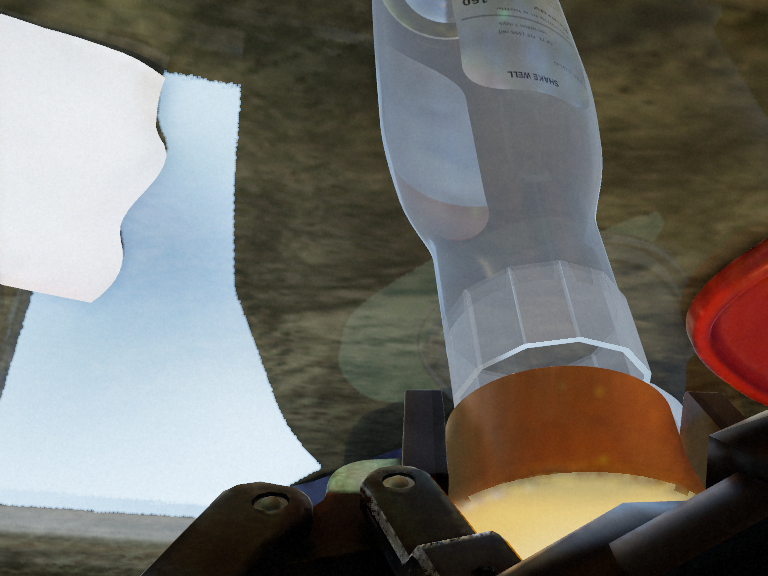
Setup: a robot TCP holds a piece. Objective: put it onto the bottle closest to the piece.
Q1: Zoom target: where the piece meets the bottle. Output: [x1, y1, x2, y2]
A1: [340, 196, 720, 576]
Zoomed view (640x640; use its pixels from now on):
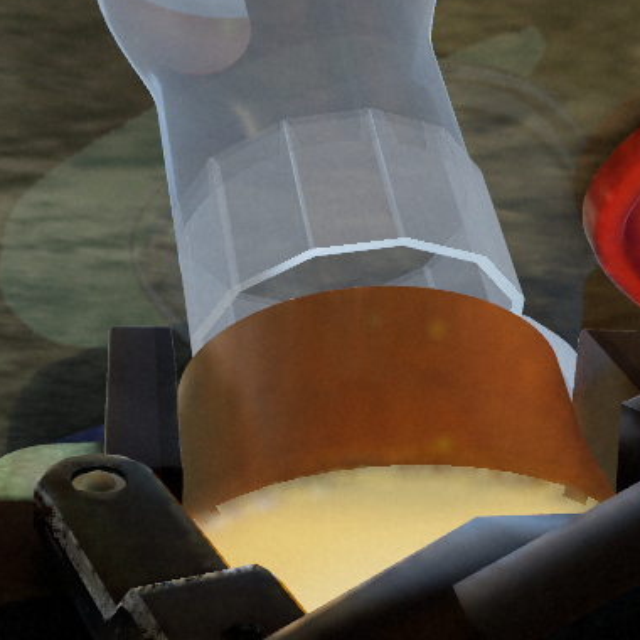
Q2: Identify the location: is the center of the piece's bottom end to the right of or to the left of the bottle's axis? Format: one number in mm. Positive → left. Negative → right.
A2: 0
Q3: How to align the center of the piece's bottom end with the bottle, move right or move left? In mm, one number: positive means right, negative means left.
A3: 0
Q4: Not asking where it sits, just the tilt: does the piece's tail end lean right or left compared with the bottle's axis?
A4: left
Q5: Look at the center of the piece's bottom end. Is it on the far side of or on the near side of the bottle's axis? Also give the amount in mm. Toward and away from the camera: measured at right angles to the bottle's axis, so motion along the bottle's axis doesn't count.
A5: far side, 2 mm
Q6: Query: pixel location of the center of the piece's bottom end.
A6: (365, 393)
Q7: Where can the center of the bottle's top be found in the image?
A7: (356, 342)
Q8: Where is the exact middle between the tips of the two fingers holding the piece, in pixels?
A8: (364, 395)
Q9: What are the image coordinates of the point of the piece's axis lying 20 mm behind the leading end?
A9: (385, 550)
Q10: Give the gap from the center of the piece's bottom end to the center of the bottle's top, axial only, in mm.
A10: 6 mm
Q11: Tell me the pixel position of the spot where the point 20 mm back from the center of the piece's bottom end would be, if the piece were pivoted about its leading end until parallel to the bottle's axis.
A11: (401, 548)
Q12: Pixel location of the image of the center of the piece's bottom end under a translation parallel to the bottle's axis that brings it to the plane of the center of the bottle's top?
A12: (355, 350)
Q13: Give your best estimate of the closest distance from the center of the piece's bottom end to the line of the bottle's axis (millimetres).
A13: 2 mm
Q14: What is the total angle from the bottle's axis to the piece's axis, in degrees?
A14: 5°
